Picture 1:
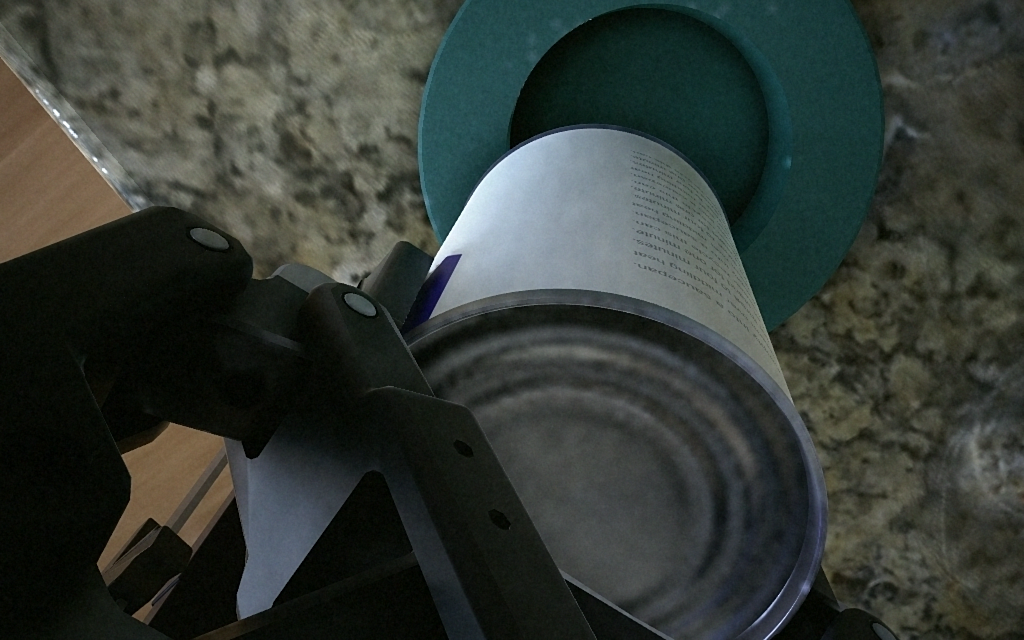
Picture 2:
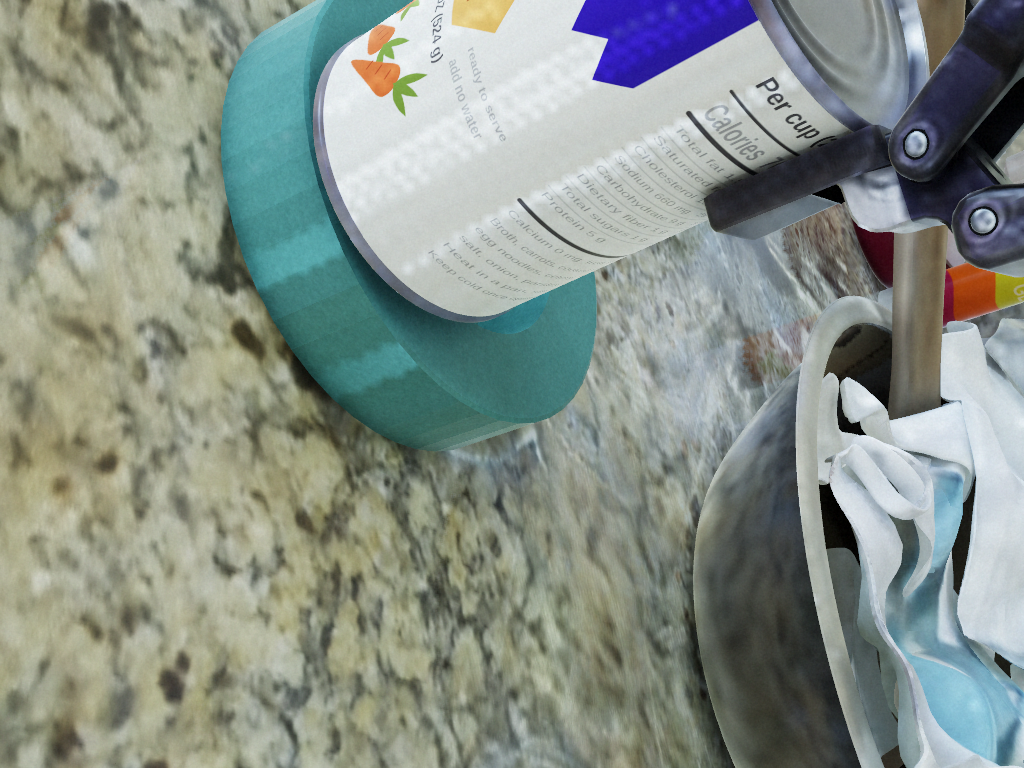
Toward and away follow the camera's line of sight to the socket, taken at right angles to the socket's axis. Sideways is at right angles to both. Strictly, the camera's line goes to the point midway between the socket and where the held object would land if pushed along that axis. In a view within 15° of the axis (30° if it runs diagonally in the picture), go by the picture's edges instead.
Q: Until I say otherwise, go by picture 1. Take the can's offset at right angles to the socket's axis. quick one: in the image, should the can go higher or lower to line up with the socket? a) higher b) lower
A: a
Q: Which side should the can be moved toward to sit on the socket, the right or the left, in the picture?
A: right
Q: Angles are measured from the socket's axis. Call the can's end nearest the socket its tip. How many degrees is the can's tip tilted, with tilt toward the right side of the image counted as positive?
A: 4.6°
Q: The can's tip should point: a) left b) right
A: a
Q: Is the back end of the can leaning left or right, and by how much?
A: Left, 4.6°
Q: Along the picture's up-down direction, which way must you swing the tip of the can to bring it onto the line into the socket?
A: Downward
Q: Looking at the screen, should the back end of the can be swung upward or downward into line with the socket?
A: upward
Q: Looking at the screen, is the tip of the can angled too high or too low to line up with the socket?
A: Too high
